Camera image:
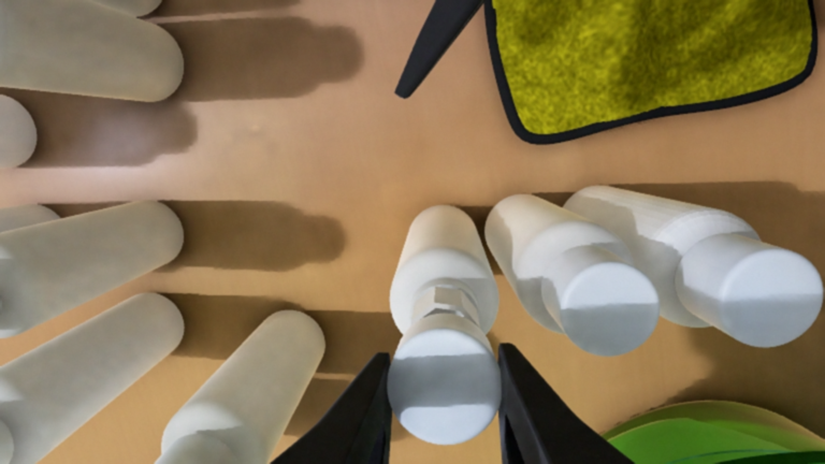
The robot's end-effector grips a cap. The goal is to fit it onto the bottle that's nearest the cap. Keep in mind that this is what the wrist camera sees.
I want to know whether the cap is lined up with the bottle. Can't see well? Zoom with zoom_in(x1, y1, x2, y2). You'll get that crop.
zoom_in(310, 250, 510, 450)
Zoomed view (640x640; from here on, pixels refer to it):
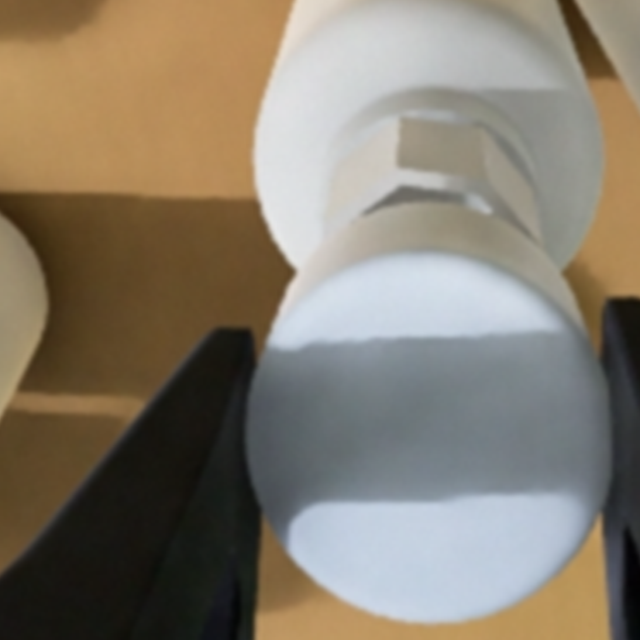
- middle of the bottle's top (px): x=429, y=278
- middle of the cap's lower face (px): x=429, y=358
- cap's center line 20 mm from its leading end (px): x=429, y=428
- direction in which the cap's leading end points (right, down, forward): [0.07, 0.03, 1.00]
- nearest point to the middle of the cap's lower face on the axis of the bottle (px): x=430, y=323
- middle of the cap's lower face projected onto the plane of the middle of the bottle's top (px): x=428, y=311
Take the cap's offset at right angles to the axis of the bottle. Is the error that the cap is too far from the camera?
Yes
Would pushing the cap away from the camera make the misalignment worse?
Yes
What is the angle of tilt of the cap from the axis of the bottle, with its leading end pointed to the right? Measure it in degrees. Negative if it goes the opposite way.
0
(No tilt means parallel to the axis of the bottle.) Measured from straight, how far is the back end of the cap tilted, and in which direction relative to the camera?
13°, toward the camera
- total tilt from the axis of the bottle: 13°
